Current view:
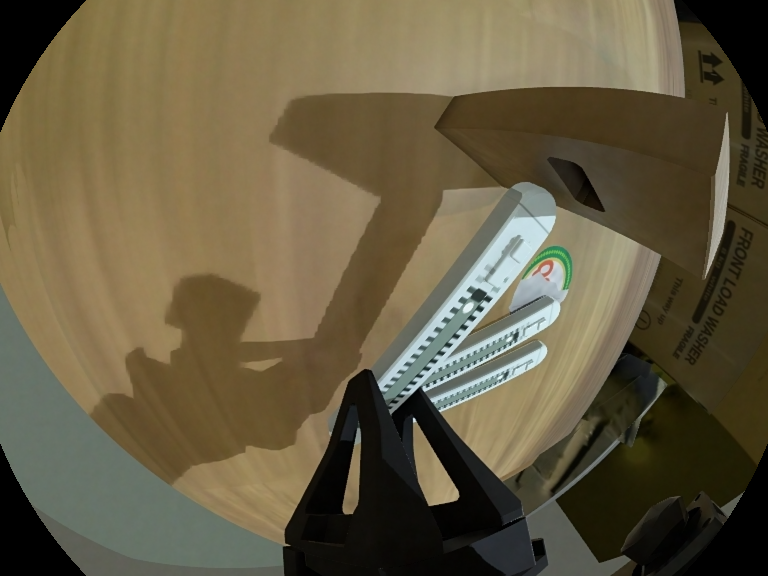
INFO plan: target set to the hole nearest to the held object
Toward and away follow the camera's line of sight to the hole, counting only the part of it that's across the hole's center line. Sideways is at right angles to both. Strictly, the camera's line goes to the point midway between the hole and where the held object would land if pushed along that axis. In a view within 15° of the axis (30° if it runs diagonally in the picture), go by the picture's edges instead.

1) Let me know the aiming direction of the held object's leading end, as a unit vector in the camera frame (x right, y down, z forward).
[0.54, -0.76, -0.36]

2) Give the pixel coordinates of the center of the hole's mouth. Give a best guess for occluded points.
[578, 185]

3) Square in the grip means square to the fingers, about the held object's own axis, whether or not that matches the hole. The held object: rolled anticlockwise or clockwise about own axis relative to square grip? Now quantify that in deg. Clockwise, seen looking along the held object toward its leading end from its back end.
0 deg

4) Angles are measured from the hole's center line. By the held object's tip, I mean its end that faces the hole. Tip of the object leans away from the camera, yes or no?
No

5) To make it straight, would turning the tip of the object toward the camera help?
No

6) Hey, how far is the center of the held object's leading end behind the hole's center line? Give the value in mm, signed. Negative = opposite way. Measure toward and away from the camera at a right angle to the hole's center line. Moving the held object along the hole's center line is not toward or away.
16

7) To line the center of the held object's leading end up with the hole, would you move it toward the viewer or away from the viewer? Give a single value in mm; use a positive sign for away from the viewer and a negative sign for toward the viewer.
-16

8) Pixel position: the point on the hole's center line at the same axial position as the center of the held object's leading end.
[574, 191]

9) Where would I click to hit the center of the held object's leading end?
[544, 190]

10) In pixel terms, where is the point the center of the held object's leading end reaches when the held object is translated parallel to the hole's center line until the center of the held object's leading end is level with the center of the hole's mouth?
[547, 185]

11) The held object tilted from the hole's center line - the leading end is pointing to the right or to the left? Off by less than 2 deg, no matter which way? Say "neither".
right

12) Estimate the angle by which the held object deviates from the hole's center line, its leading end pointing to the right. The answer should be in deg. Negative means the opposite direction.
5
